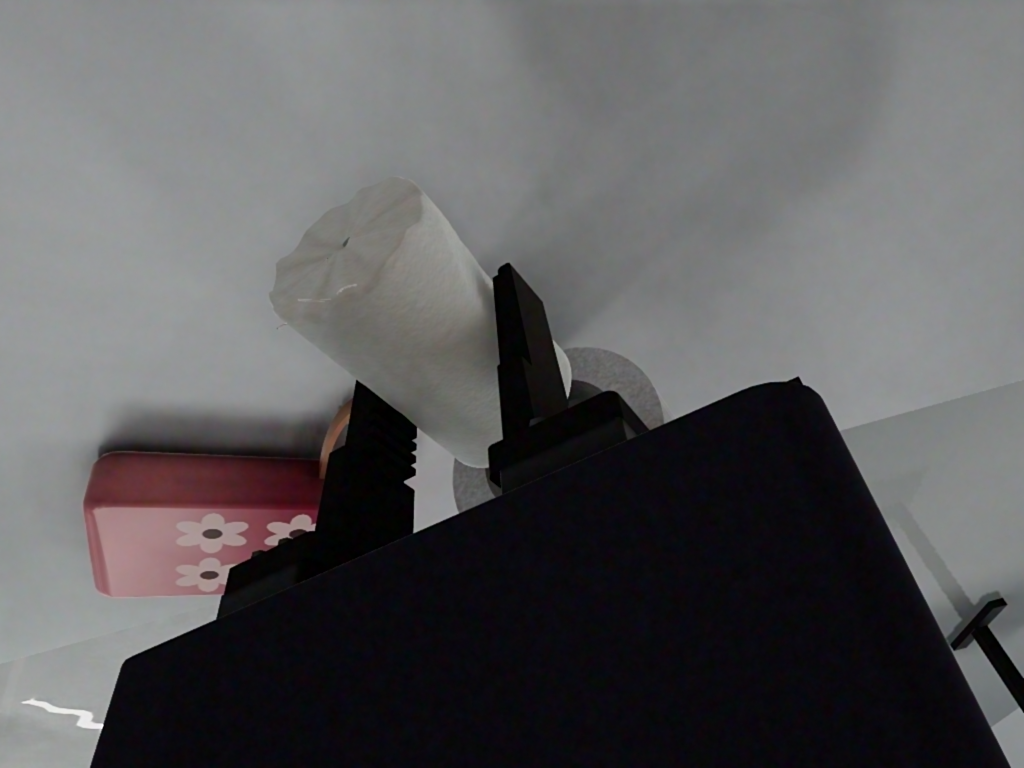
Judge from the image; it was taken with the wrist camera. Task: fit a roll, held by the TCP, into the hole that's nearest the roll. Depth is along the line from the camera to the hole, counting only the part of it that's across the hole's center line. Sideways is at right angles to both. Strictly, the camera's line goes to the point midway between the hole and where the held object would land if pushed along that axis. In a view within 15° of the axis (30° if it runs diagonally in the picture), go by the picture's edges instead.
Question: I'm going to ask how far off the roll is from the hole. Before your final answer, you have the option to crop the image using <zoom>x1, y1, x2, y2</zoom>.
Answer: <zoom>210, 130, 730, 650</zoom>
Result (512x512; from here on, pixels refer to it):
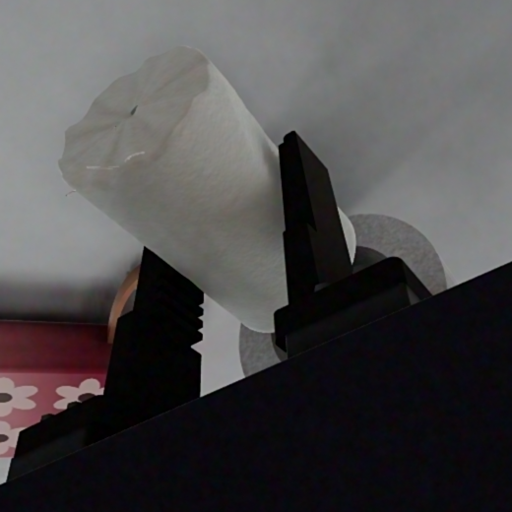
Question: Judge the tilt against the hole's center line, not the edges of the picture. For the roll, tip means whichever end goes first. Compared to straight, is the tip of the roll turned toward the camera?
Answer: Yes
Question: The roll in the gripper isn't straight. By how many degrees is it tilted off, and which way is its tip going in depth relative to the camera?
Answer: 6.2°, tip toward the camera
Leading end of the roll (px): [292, 268]
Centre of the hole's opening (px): [334, 309]
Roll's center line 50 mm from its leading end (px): [179, 159]
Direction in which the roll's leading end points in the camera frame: [0.55, 0.55, 0.63]
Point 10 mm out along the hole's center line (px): [319, 295]
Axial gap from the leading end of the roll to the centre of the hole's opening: 27 mm
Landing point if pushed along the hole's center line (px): [335, 309]
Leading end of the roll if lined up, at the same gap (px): [291, 268]
